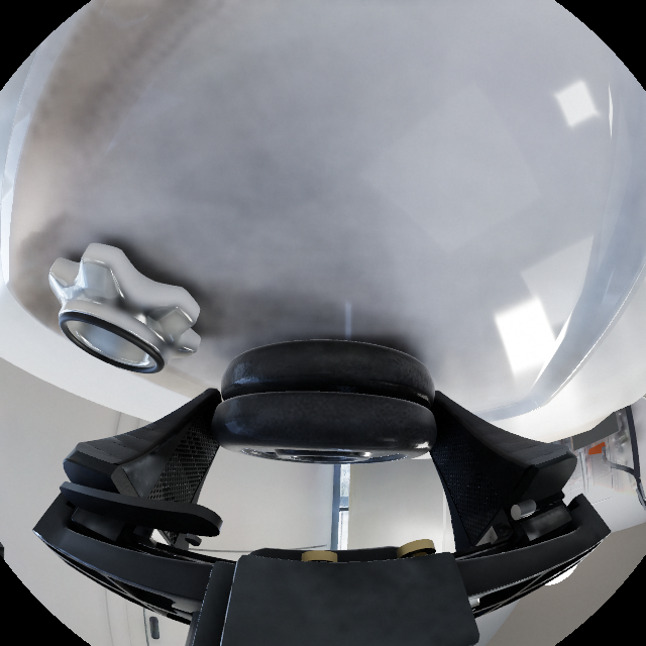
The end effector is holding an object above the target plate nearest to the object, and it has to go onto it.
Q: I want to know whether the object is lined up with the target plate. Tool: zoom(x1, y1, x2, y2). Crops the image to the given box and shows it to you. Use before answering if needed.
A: zoom(150, 250, 510, 610)
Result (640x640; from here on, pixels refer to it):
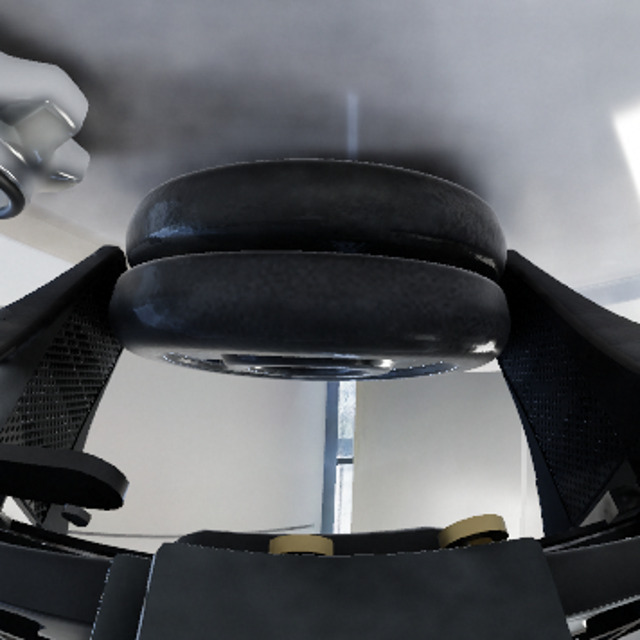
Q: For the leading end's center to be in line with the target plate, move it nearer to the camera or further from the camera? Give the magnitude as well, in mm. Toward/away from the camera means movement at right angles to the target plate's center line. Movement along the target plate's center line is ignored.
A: Can't tell exactly from this view: somewhere between 6.0 mm nearer and 4.0 mm further. I'd look again from closer, or from another side.
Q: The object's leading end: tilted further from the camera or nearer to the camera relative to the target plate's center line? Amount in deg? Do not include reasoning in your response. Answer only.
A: 1° further
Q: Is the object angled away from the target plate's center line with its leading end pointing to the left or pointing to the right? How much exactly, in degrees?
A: 0°
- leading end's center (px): (310, 307)
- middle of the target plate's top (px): (312, 296)
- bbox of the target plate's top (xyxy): [130, 239, 496, 323]
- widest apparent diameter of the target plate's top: 366 px
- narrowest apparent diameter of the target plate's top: 82 px
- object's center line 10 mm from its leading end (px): (308, 347)
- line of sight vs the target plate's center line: 78°
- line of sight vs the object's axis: 78°
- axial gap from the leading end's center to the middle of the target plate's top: 2.9 mm
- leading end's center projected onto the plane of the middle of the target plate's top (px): (310, 295)
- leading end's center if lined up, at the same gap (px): (311, 307)
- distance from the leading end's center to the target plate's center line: 0.5 mm
